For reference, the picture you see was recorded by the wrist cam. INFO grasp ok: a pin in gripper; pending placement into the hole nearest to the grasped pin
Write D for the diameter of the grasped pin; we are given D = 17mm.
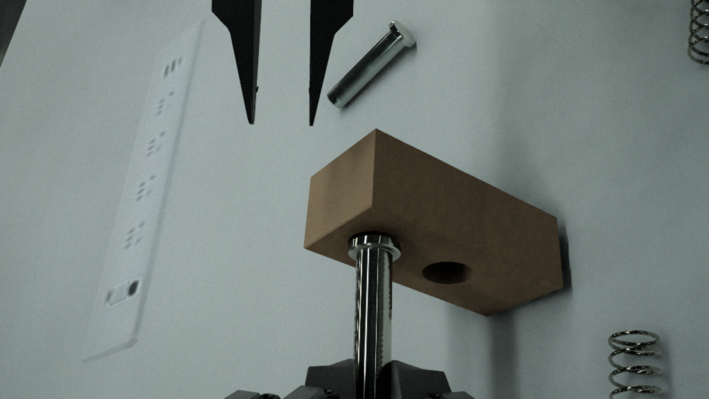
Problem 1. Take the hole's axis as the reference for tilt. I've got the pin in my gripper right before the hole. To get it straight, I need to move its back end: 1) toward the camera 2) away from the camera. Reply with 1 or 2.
1
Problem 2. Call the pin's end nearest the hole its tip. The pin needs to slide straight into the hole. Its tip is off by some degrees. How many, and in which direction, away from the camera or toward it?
4 degrees, toward the camera.
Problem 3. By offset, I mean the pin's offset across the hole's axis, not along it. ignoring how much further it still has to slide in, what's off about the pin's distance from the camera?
it's too close
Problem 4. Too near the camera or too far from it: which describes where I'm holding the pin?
Too near the camera.
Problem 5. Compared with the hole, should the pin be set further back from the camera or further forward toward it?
Further back
